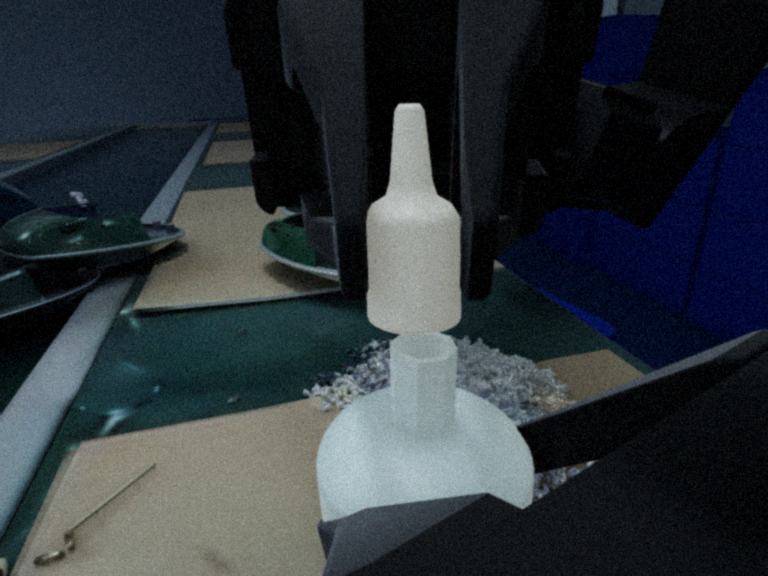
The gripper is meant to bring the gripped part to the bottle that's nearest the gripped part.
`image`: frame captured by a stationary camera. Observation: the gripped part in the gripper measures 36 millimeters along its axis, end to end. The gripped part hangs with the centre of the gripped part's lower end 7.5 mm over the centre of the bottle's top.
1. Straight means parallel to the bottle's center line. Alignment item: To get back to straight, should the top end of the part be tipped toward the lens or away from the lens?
The top end should be tipped 2° toward the lens.
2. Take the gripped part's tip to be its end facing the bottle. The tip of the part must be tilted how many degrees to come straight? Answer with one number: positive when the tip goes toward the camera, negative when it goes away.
-2°
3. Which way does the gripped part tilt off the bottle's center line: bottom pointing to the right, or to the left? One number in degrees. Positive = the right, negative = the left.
-1
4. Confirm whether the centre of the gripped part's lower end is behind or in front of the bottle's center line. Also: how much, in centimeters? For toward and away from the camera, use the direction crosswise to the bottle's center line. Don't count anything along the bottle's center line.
in front, 0.18 cm
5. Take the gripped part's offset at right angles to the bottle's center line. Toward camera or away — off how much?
1.8 mm toward the camera.
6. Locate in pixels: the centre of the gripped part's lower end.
[414, 314]
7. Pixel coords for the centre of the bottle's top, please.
[423, 345]
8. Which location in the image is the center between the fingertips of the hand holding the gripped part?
[416, 263]
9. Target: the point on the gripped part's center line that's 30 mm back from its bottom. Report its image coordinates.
[415, 144]
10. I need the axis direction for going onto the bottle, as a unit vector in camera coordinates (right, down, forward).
[0.03, 0.92, 0.39]
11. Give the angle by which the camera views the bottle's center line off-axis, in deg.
60 deg
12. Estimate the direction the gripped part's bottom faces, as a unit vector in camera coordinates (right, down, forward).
[0.02, 0.93, 0.36]
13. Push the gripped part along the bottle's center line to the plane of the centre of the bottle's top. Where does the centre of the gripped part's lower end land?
[414, 350]
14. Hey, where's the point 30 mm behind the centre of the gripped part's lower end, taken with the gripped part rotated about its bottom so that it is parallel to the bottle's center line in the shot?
[412, 145]
